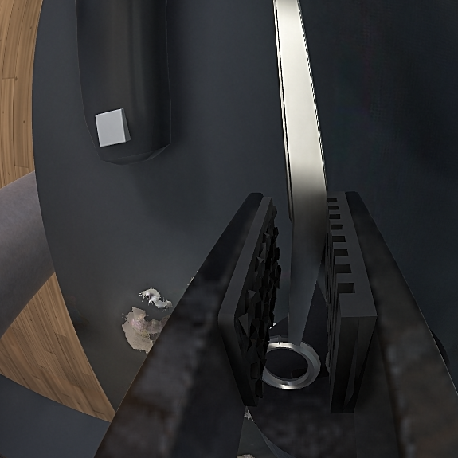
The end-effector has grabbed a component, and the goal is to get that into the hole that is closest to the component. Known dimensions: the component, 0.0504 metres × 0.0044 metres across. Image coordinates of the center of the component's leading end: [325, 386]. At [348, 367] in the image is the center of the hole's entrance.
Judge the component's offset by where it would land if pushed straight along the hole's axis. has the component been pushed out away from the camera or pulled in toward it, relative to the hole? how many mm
pulled in toward the camera, 17.0 mm
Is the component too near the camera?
Yes
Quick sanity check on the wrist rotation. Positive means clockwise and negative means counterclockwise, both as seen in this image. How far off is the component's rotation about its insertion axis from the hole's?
6°
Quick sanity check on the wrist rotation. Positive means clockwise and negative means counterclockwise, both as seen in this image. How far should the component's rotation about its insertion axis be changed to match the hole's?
-6°
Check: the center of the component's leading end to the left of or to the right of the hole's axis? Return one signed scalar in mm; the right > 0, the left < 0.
-9.7
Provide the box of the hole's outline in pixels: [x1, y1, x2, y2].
[290, 351, 405, 381]
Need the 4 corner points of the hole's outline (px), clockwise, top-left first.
[290, 370], [400, 351], [405, 361], [290, 381]
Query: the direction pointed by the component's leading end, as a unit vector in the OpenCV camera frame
[0.12, 0.89, 0.45]
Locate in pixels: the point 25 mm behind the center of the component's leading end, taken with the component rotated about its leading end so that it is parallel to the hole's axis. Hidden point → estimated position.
[321, 346]
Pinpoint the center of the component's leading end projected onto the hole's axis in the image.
[348, 351]
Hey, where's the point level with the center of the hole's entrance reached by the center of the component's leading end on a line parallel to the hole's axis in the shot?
[326, 400]
